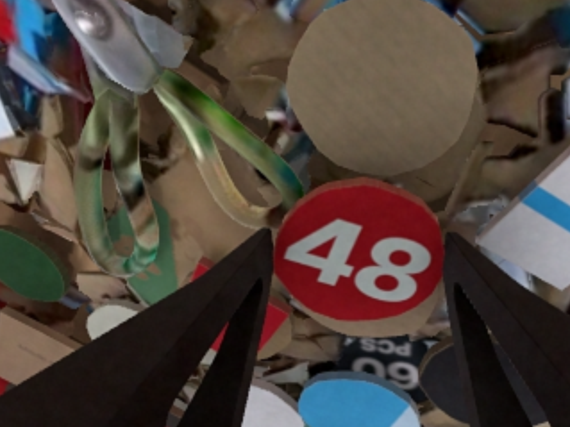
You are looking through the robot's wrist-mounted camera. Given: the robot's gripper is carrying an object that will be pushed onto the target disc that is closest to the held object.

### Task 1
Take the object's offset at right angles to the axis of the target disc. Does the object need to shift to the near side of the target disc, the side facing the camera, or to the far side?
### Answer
far
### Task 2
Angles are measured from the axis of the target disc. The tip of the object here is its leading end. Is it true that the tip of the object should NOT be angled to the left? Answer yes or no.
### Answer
yes
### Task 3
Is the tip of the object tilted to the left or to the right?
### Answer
The tip is tilted to the left.
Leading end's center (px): (357, 252)
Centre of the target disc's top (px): (359, 283)
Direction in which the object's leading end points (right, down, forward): [0.03, -0.44, 0.90]
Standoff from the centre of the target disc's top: 7.9 mm
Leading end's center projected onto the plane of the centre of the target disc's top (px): (361, 236)
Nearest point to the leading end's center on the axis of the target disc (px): (355, 300)
